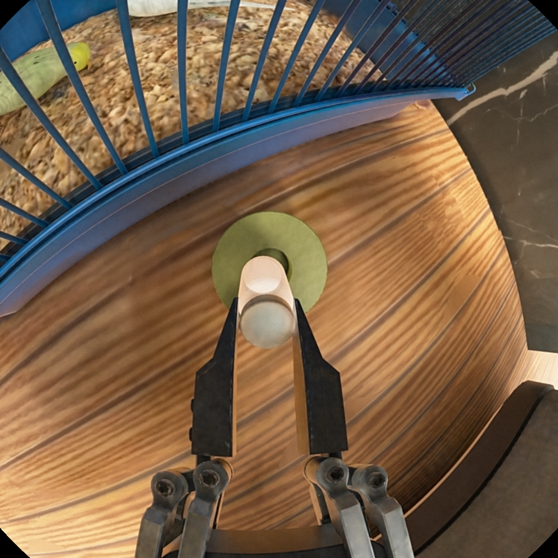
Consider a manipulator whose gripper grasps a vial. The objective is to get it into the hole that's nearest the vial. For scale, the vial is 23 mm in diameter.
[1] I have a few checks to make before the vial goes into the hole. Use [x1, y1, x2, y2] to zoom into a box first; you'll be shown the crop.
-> [230, 210, 340, 320]
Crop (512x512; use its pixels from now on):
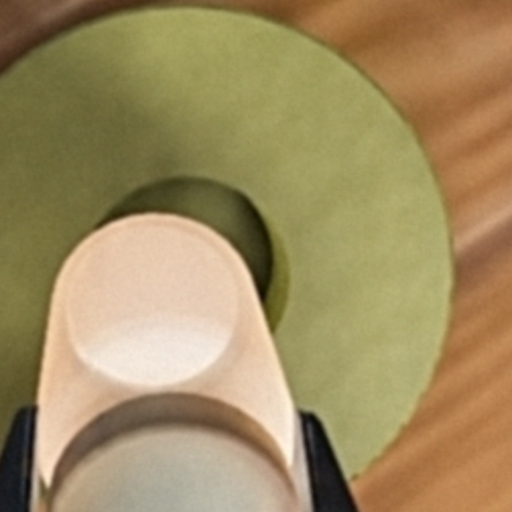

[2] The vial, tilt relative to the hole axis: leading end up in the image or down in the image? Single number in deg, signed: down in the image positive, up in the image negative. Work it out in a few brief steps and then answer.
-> Leading end at x=153, y=307
30 mm back along its center line: x=163, y=419
If it were straight, that would be at x=156, y=359
The difference has a component of 61.5 px down in the image
At about 10.8 px/mm, that's 61.5 / 10.8 = 5.7 mm
Its rear end leans asin(5.7 / 30) = 11° that way, so its leading end points up in the image
So: -11

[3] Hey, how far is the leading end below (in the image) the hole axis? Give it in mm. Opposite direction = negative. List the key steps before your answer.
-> Leading end at x=153, y=307, hole at x=185, y=280
Gap along the axis ≈ 5.6 mm
Pushed straight in, it lands at x=153, y=299
Its miss has a component of 18.8 px down in the image
Scale that way ≈ 8.35 px/mm
Offset = 18.8 / 8.35 = 2.3 mm
So: +2.3

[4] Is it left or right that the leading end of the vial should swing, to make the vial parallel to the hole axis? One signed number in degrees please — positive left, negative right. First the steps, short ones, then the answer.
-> Leading end at x=153, y=307
30 mm back along its center line: x=163, y=419
If it were straight, that would be at x=156, y=359
The difference has a component of 6.8 px right
At about 11.08 px/mm, that's 6.8 / 11.08 = 0.6 mm
Its rear end leans asin(0.6 / 30) = 1° that way, so its leading end points left
So: -1
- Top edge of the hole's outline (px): x=185, y=175
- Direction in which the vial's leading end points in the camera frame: [-0.09, -0.35, 0.93]
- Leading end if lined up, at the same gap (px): x=187, y=287
